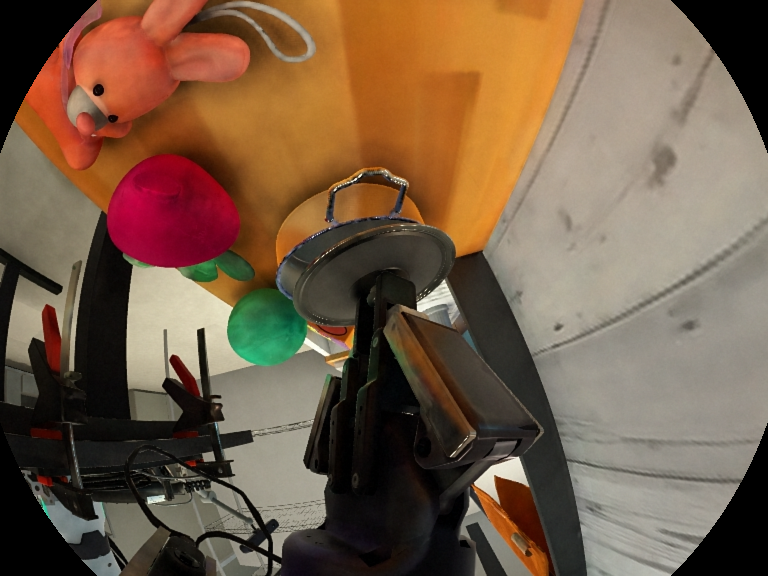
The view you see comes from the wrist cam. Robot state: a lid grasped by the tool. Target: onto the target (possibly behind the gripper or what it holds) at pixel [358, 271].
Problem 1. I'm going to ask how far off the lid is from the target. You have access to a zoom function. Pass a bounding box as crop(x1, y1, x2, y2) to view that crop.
crop(180, 80, 540, 440)
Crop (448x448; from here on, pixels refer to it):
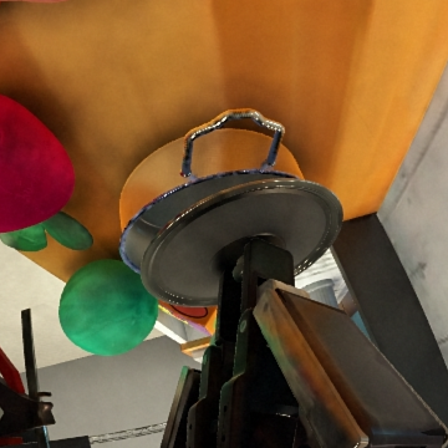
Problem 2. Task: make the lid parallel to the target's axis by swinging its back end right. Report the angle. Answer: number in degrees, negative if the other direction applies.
-3
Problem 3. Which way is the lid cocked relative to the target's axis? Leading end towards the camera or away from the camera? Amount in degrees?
6° away
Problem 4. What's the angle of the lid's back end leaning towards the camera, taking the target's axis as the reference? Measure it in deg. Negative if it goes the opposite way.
6
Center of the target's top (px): (222, 237)
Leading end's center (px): (245, 252)
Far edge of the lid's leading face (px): (255, 291)
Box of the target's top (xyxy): [119, 170, 319, 281]
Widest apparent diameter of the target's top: 206 px
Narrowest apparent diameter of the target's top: 97 px
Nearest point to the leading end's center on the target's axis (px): (228, 258)
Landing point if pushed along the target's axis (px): (238, 231)
